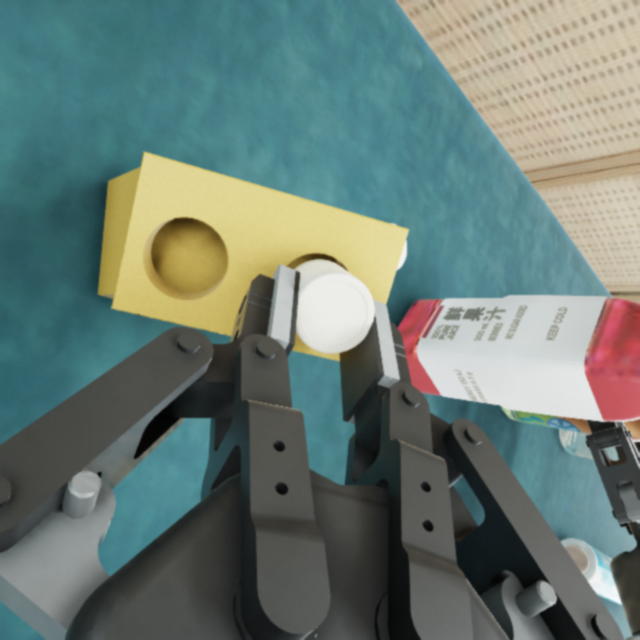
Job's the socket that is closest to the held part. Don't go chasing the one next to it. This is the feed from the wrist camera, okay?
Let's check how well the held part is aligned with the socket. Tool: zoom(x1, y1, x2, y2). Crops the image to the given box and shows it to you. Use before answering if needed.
zoom(240, 220, 390, 370)
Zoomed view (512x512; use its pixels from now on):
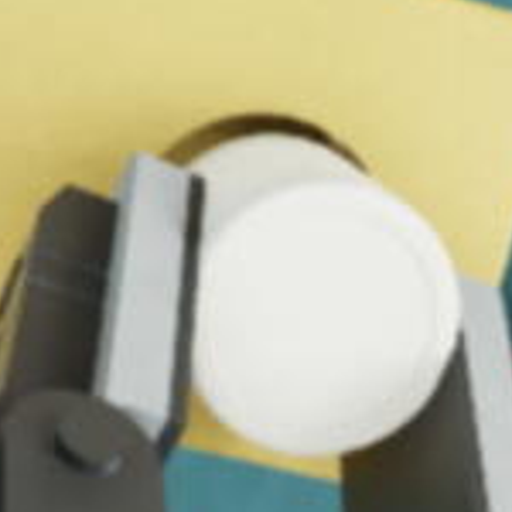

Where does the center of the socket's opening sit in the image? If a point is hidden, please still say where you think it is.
(258, 248)

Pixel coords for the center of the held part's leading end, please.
(266, 257)

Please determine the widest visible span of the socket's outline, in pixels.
270 px

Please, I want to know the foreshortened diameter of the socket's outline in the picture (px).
262 px

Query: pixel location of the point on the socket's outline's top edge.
(257, 113)

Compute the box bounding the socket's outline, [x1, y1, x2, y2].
[123, 113, 389, 379]

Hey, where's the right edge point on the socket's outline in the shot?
(390, 245)

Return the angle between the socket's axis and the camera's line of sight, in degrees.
12.5°

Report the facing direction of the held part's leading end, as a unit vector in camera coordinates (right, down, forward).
[-0.20, -0.27, 0.94]

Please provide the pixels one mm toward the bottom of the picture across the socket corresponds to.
9.4

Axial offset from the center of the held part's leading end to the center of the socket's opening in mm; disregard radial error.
Can't tell exactly from nearly end-on: probably 0 to 16 mm. A side view would help.

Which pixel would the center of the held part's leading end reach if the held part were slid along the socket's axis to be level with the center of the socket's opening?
(258, 246)

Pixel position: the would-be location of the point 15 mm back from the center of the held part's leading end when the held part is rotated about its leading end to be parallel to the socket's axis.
(288, 285)

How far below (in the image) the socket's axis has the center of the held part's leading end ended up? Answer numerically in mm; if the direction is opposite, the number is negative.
0

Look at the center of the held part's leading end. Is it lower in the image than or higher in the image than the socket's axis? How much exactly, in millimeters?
0 mm

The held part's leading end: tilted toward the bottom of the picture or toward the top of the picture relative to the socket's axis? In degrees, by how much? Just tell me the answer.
Up, 2.8°

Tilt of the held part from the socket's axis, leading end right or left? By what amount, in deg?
Left, 3.1°

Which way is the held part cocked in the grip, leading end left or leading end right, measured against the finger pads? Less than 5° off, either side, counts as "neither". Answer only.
neither
